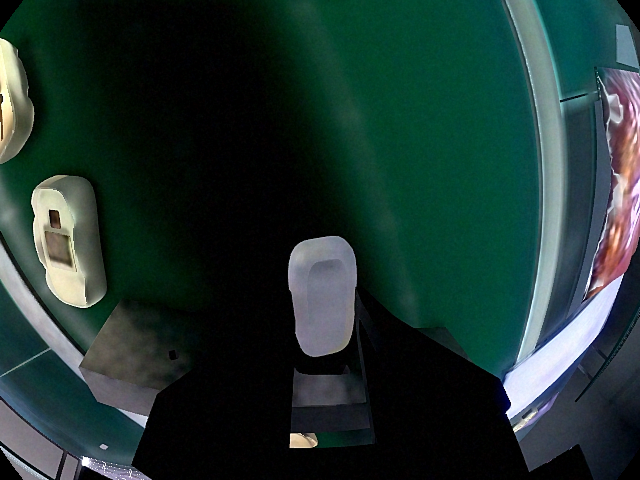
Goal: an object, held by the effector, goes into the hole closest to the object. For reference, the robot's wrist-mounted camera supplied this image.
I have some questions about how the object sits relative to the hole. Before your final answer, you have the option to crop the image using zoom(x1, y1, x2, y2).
zoom(230, 200, 440, 410)
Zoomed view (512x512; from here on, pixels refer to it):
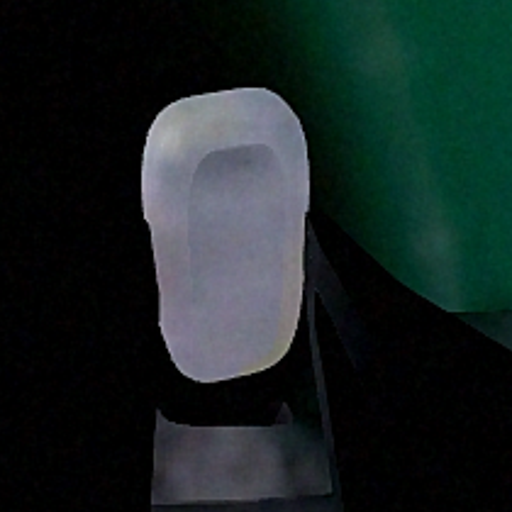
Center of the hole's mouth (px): (227, 413)
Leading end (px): (232, 372)
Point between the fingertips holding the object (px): (229, 240)
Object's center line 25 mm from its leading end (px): (231, 297)
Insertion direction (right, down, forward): [-0.23, 0.91, 0.35]
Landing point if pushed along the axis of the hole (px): (224, 394)
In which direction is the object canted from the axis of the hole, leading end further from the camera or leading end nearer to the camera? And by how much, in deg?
12° further
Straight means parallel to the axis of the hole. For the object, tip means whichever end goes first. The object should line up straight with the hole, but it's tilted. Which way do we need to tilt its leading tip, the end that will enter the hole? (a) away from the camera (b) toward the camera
b
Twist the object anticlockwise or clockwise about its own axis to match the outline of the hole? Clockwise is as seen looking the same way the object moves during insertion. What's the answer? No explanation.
Clockwise
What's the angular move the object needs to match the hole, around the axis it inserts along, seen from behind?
5 degrees clockwise
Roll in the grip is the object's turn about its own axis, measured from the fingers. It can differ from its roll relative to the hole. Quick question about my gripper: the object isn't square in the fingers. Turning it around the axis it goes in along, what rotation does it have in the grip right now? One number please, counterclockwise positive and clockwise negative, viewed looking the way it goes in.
13°
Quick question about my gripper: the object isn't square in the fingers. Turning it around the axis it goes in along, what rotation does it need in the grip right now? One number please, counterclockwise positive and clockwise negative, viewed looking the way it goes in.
-13°
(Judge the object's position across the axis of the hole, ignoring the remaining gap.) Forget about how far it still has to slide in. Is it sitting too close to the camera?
No
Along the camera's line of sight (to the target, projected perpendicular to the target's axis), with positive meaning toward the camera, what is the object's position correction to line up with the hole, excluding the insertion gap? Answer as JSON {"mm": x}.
{"mm": 5.6}
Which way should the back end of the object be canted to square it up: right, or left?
It should be canted right.
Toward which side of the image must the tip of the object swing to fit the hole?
Left
